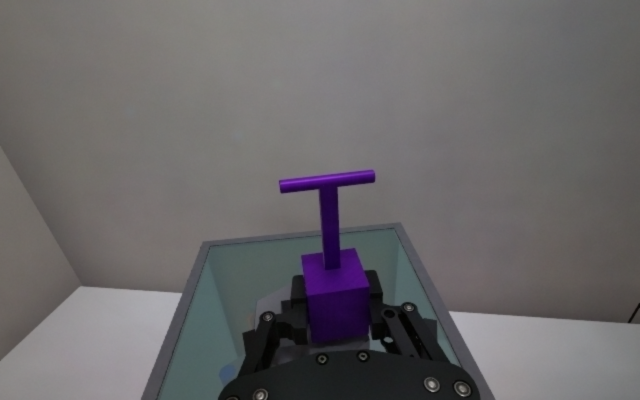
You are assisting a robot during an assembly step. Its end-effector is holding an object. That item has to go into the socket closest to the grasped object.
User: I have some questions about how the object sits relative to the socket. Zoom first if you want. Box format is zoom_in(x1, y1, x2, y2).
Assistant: zoom_in(150, 110, 440, 400)
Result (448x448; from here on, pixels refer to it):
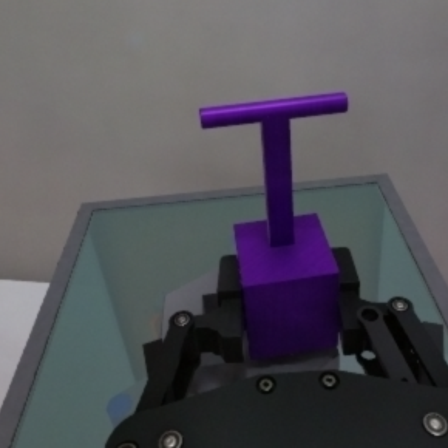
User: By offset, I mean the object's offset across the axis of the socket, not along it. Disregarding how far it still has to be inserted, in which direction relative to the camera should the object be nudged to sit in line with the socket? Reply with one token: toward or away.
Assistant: away
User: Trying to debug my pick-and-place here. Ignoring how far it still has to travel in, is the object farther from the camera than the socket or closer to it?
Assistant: Closer
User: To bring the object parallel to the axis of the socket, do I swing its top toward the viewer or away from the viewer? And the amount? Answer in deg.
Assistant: toward, 0.8°
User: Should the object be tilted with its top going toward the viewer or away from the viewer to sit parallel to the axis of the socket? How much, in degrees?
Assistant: toward, 0.8°
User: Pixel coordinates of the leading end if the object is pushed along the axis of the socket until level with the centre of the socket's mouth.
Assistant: (287, 327)
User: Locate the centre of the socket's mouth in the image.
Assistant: (244, 322)
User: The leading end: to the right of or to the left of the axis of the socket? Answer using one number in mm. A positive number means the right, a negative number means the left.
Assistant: 15.3
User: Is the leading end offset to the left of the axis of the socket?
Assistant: no
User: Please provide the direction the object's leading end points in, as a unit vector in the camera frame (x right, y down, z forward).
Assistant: [0.06, 0.87, 0.49]
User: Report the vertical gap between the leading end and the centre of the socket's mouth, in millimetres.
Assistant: 4.6 mm
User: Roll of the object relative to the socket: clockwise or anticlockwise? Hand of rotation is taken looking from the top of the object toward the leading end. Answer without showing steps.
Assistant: anticlockwise
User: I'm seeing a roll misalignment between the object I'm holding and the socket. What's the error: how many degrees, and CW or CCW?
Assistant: 2.2° CCW
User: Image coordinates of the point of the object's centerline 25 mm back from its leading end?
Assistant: (283, 266)
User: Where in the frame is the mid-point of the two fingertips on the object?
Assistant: (286, 276)
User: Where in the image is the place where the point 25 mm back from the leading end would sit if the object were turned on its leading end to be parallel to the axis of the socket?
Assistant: (283, 267)
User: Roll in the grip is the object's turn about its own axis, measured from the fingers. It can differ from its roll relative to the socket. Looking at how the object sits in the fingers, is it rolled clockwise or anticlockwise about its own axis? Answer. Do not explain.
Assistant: anticlockwise
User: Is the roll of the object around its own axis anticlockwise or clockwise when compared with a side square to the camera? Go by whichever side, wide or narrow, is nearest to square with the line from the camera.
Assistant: anticlockwise
